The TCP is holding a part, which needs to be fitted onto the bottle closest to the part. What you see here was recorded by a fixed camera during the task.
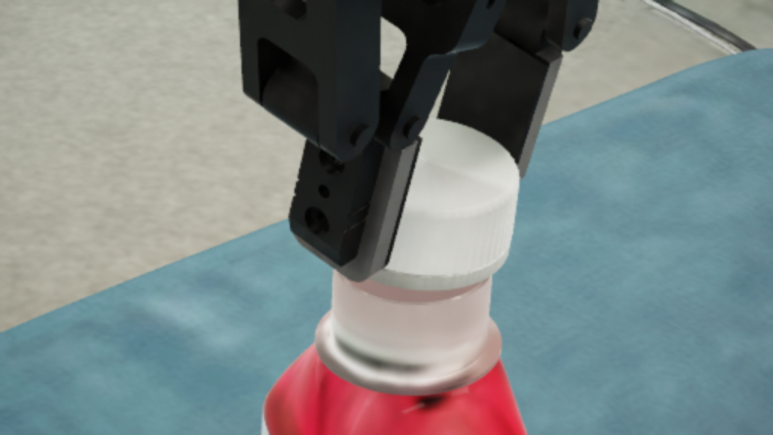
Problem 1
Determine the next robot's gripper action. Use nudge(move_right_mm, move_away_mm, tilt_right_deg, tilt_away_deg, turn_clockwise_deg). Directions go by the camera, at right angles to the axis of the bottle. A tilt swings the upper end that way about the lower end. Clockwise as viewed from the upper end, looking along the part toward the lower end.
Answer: nudge(-0.2, -4.4, -4, 2, 0)

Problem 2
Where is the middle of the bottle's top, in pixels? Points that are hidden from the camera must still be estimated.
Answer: (413, 261)

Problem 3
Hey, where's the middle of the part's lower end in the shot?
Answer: (415, 237)

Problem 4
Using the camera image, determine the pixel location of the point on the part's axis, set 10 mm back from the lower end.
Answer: (420, 199)

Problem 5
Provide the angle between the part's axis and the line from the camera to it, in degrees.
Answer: 56

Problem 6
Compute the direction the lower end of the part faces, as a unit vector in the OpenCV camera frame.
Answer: [-0.10, 0.83, 0.55]

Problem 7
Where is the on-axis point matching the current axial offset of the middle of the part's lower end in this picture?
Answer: (414, 248)

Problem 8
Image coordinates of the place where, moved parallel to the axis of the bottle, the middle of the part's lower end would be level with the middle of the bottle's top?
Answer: (414, 250)

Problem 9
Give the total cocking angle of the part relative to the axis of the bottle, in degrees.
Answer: 5
